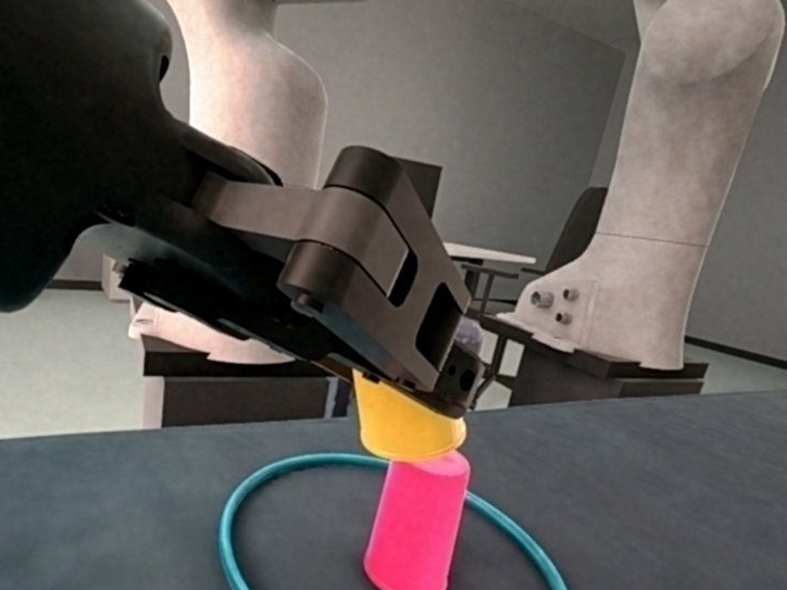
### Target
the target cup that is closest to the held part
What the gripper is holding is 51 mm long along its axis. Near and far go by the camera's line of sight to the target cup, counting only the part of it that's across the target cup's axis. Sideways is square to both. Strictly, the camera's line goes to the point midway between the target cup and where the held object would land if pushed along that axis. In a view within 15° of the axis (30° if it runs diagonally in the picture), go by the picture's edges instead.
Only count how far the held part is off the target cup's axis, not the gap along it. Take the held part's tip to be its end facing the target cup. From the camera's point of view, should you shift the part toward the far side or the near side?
The far side

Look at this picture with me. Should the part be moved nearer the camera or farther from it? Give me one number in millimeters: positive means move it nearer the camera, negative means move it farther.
-8.0 mm

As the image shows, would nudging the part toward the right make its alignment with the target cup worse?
No

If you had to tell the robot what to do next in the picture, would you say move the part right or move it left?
I'd say move it right.

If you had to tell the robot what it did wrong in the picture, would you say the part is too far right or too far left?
I'd say it's too far left.

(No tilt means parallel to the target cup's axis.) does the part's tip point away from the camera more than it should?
yes

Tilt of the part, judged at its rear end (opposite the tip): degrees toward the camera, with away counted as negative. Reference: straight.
8.7°

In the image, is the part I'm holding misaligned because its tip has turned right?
Yes
